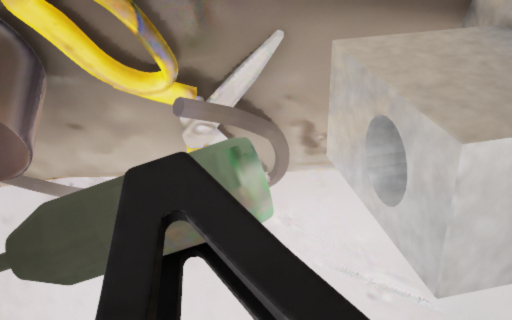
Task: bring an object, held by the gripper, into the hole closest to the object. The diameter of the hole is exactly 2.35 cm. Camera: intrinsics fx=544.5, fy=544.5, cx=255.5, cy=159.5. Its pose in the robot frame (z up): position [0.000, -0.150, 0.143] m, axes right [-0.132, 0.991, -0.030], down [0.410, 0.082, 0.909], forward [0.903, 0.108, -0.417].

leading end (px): (260, 176)
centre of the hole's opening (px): (384, 160)
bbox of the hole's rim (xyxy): [365, 114, 407, 206]
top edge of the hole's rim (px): (377, 114)
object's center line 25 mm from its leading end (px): (160, 209)
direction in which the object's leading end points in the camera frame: [0.94, -0.31, 0.13]
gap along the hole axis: 32.7 mm
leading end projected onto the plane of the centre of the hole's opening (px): (385, 158)

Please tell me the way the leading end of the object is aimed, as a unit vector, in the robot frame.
[-0.14, 0.92, -0.36]

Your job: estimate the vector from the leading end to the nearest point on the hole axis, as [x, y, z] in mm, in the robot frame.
[0.6, 0.1, 0.4]

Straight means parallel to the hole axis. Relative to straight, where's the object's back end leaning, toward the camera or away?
It's leaning away from the camera.

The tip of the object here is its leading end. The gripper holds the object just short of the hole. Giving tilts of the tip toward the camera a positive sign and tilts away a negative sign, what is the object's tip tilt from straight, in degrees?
+4°

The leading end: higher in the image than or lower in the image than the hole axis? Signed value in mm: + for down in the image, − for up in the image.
-0.5

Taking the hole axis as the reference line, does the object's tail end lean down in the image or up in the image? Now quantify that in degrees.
10° down

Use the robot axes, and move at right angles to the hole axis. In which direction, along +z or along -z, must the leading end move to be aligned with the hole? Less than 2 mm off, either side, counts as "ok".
ok
